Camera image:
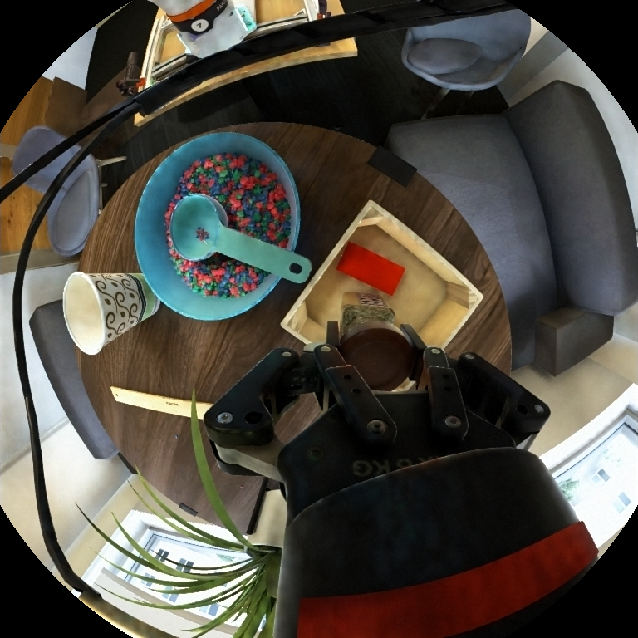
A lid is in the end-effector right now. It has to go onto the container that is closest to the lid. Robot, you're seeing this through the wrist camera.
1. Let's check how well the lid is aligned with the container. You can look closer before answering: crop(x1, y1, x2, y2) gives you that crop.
crop(300, 290, 440, 430)
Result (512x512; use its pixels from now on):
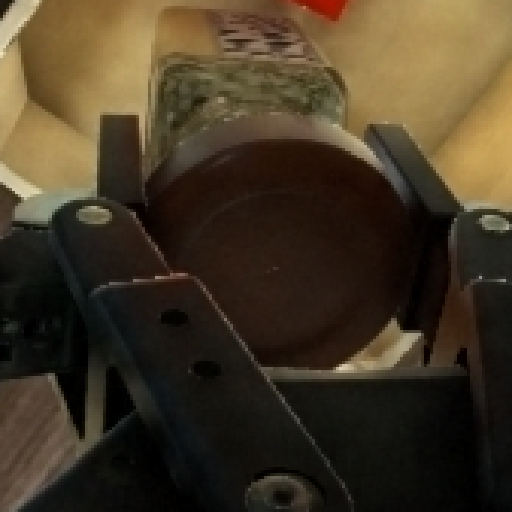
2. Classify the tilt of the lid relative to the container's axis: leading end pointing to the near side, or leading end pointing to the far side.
Near side
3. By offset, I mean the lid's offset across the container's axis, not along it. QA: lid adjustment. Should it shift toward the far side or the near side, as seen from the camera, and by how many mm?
Far side, 2 mm
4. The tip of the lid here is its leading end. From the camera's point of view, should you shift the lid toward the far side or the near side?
The far side
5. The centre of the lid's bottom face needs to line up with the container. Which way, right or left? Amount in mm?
Left, 1 mm
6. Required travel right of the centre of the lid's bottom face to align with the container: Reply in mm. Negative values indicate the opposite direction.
-1
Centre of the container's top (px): [253, 204]
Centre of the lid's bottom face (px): [265, 239]
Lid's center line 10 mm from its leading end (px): [274, 271]
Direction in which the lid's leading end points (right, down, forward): [0.06, -0.36, 0.93]
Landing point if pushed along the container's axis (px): [253, 194]
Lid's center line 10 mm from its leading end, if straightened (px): [272, 265]
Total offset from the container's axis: 2 mm
